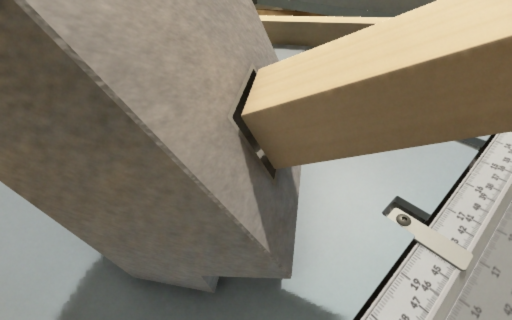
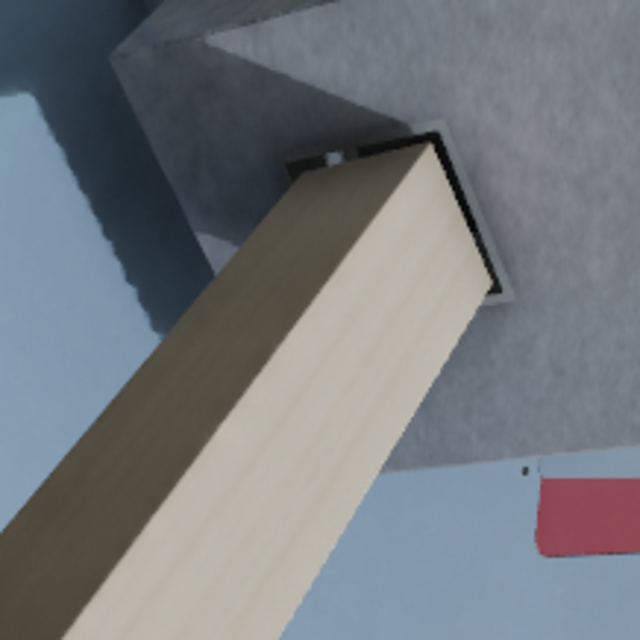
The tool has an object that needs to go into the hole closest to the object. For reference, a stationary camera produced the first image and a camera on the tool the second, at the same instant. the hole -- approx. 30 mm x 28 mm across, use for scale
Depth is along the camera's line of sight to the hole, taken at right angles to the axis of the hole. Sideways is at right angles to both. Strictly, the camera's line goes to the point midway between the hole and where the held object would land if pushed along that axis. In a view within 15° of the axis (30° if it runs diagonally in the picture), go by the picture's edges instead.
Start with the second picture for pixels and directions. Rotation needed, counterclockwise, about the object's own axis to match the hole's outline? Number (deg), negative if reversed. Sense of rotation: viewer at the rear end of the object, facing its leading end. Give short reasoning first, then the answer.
Across its leading end, its midline runs from (365, 156) to (428, 295)
Matched to the hole, that would run from (367, 155) to (425, 296)
So it's rolled about 2° counterclockwise
=> -2
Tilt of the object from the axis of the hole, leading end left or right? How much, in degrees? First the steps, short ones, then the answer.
Leading end at (397, 227)
50 mm back along its center line: (268, 408)
If it were straight, that would be at (279, 414)
The difference has a component of 12.9 px left
At about 7.3 px/mm, that's 12.9 / 7.3 = 1.8 mm
Its rear end leans asin(1.8 / 50) = 2° that way, so its leading end points right
=> Right, 2 degrees
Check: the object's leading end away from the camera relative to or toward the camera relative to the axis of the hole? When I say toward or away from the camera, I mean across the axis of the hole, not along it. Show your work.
The second picture: leading end at (397, 227), hole at (393, 228)
The first picture: leading end at (266, 118), hole at (263, 122)
Let g be the gap along the axis, d the offset away from the second picture's camera, and s the offset to the right in the second picture
s ≈ 0.4 mm
In the second picture it looks -0.4 mm out along the axis: 0.6 g + 0.8 d = -0.4
In the first picture it looks 1.2 mm out along the axis: 0.92 g + 0.38 d + 0.12 s = 1.2
Solving: g = 2.1 mm, d = -2.1 mm
=> Toward
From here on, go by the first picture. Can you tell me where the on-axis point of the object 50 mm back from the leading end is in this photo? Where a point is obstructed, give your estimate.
(447, 69)
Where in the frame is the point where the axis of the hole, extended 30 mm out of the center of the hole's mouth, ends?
(352, 95)
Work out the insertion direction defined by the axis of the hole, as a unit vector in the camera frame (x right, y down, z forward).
[-0.87, 0.20, 0.46]
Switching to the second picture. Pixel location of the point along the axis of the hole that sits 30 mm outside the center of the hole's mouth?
(327, 332)
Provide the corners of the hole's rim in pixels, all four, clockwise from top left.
(283, 163), (438, 129), (504, 293), (353, 317)
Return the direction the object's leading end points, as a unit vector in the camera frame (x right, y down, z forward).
[0.38, -0.56, 0.74]
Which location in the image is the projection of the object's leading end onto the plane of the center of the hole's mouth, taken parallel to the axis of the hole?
(401, 220)
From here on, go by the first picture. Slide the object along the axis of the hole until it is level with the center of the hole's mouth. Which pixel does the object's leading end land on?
(260, 120)
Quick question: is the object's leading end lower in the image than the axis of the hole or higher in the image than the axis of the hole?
Higher
